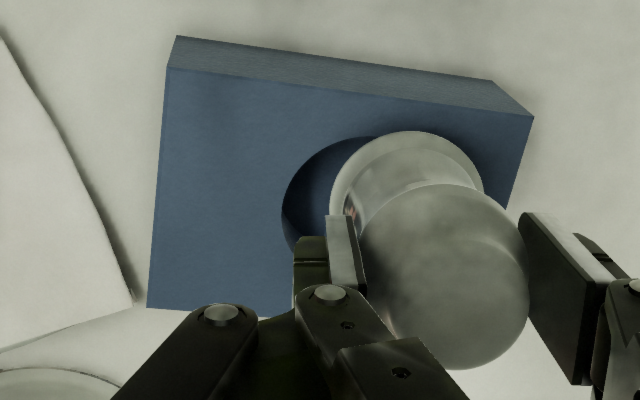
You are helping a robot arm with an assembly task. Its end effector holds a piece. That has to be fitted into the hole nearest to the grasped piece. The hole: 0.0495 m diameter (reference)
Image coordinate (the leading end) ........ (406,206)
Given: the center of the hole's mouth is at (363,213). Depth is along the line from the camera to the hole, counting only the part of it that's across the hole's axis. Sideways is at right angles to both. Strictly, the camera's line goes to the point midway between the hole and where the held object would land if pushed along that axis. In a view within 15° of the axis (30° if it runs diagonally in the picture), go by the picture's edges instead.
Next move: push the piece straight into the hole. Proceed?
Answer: No. Tilt the piece's rear end 9.1 deg farther from the camera, pivoting on its leading end. Move the piece 12.4 mm left. Then slide it straight in.
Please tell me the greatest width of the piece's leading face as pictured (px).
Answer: 155
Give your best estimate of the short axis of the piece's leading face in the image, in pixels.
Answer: 145
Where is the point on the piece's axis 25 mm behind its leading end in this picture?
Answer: (421,235)
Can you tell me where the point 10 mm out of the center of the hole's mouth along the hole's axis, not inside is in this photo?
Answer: (369,229)
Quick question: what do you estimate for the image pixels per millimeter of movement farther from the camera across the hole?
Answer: 2.9
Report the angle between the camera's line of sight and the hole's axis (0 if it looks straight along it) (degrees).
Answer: 28.1
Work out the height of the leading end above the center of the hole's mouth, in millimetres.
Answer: 7.9
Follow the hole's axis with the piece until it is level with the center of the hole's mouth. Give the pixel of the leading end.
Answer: (400,194)
